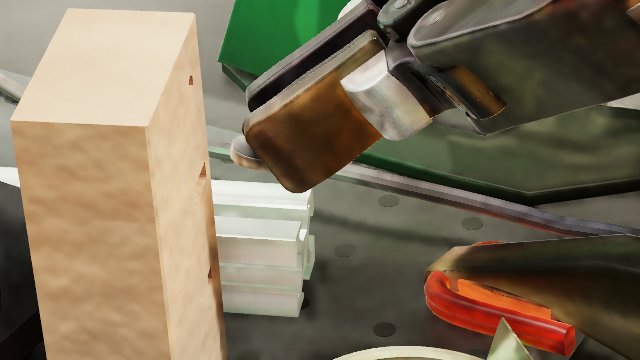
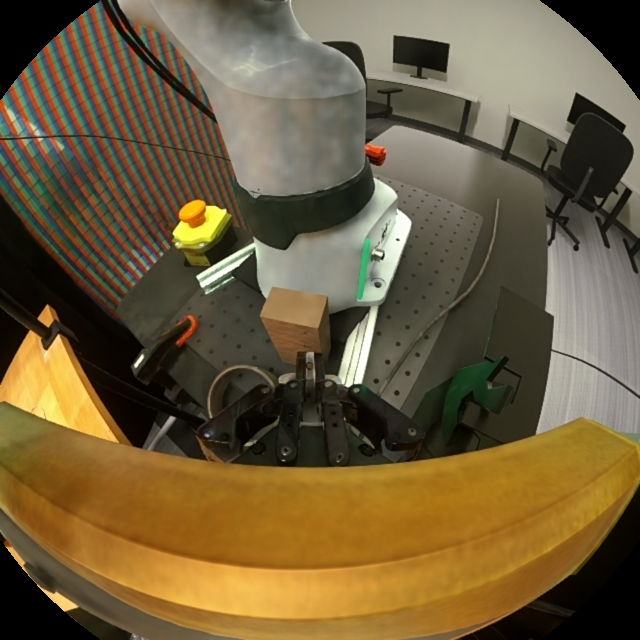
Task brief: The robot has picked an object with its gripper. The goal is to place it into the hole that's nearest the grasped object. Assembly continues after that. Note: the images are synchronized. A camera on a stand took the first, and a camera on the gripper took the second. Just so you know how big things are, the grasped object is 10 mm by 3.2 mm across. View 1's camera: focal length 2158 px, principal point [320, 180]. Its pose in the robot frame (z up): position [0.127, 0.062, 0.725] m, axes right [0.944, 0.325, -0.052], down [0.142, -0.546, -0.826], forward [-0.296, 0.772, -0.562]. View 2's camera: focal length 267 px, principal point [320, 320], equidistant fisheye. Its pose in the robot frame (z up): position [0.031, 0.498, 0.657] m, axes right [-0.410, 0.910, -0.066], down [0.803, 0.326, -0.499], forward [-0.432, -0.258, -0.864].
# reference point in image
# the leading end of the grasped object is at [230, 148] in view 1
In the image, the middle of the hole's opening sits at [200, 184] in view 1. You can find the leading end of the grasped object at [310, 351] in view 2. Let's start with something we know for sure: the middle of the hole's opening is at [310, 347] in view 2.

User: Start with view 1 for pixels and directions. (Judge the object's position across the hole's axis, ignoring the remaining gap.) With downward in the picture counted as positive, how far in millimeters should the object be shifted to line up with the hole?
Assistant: +8.6 mm
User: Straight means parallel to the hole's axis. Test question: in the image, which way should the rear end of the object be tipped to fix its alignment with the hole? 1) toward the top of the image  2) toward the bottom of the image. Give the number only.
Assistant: 1
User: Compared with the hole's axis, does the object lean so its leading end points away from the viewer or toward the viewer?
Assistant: toward
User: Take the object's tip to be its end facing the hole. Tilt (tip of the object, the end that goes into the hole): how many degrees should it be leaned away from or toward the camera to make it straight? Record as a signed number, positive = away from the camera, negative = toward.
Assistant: 19.2°
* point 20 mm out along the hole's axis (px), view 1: [285, 188]
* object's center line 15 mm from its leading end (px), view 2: [309, 369]
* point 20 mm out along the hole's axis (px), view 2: [303, 368]
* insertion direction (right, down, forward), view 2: [0.25, -0.85, 0.47]
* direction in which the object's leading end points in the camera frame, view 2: [0.03, -0.98, 0.22]
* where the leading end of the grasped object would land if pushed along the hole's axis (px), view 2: [312, 344]
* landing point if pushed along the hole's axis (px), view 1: [200, 146]
